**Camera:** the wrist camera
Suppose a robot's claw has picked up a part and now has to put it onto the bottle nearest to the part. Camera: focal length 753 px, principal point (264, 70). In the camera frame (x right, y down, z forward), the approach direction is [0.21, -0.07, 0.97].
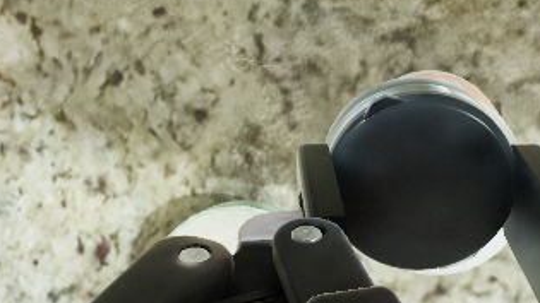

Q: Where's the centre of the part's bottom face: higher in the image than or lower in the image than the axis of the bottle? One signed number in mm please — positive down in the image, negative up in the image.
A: -12.2
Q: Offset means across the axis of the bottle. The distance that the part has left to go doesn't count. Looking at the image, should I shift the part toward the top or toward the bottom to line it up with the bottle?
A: Shift it toward the bottom of the image.
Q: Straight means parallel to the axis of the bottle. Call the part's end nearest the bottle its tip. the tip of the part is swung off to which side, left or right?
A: left
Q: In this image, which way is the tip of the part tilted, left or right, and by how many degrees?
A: Left, 10 degrees
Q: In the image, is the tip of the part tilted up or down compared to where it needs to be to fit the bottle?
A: up
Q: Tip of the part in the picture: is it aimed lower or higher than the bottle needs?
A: higher
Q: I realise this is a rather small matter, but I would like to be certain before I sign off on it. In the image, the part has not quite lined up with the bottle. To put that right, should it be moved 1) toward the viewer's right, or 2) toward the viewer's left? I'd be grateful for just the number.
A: 1
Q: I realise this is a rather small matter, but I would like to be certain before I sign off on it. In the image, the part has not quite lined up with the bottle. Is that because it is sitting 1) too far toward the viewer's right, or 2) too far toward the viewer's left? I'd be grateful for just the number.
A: 2
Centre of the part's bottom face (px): (411, 161)
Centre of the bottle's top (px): (430, 204)
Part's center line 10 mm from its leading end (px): (418, 180)
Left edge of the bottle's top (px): (363, 201)
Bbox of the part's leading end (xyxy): [321, 76, 501, 242]
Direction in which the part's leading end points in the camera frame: [0.03, -0.27, 0.96]
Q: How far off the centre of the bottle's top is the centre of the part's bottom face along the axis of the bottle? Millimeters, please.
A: Unclear from nearly end-on: roughly 7 to 26 mm. A side view would settle it.
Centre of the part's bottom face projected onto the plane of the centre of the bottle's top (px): (412, 153)
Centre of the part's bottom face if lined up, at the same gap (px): (430, 215)
